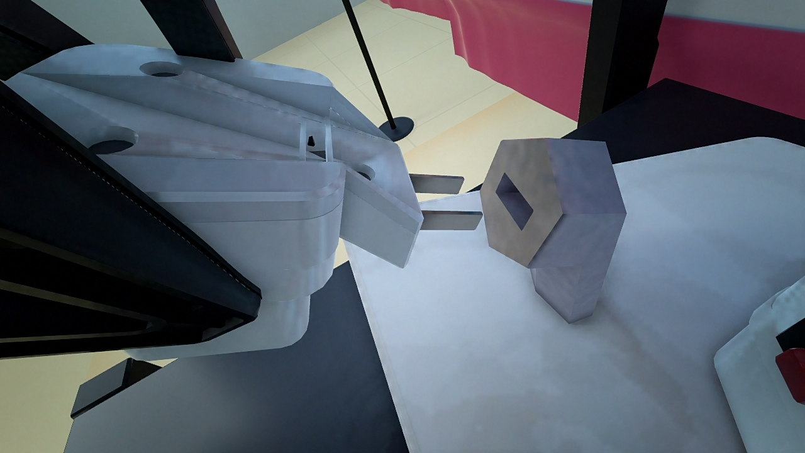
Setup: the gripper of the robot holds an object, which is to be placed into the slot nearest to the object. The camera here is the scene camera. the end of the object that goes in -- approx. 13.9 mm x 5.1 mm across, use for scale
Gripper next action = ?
Roll the object 3° anticlockwise, as seen from its tail end. Then guide it straight in.
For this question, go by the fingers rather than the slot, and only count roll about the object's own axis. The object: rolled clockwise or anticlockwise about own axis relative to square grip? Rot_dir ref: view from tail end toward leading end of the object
anticlockwise
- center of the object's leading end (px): [469, 202]
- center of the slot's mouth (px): [512, 200]
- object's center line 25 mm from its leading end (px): [366, 199]
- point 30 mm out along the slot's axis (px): [395, 199]
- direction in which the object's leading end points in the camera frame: [0.96, 0.00, 0.29]
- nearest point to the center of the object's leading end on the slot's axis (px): [469, 200]
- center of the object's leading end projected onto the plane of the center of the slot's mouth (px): [512, 202]
